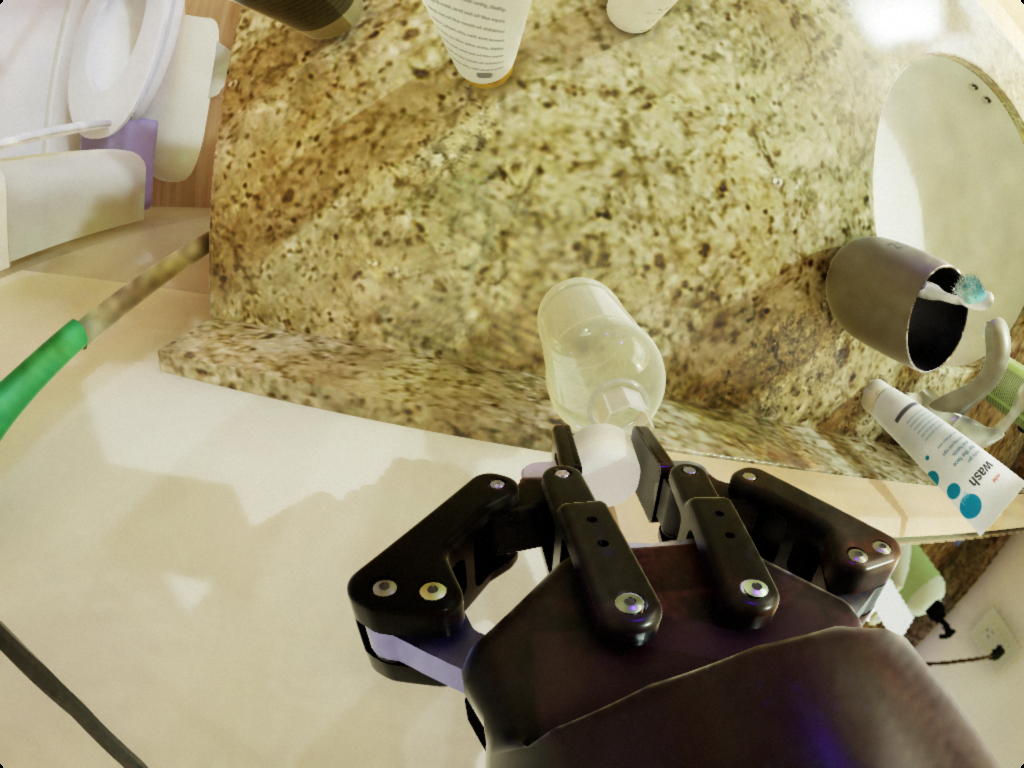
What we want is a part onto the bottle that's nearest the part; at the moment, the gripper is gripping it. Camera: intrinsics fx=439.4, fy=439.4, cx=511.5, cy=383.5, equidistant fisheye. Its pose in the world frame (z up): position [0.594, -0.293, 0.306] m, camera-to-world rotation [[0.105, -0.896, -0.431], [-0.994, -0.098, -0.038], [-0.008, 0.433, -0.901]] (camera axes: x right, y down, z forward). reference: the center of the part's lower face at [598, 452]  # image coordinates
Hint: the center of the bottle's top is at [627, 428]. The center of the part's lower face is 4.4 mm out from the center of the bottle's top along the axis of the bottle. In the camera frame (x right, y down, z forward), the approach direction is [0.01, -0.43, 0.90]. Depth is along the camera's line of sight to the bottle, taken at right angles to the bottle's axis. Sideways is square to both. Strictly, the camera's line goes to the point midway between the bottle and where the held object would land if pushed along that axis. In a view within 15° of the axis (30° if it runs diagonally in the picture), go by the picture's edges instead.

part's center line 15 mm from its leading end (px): [604, 475]
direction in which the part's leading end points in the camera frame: [0.03, -0.44, 0.90]
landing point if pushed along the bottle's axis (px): [597, 446]

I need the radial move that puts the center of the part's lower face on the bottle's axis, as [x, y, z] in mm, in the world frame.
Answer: [9.6, -10.9, 0.0]

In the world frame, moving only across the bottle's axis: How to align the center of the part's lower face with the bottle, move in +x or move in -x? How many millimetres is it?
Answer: +x, 9.6 mm

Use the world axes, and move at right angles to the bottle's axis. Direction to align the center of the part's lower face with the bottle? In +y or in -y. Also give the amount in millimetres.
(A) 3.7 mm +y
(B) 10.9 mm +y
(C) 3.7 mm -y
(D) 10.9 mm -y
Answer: D

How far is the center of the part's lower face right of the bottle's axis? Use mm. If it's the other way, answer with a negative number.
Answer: -14.1

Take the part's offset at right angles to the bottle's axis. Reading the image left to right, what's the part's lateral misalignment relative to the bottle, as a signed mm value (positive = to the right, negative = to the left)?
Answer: -14.1 mm

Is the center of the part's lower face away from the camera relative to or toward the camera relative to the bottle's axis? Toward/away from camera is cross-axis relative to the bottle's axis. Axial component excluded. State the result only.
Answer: away

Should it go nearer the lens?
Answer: Yes

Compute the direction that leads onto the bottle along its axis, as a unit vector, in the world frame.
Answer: [0.00, 0.00, -1.00]

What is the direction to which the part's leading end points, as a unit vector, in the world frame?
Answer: [0.01, -0.02, -1.00]
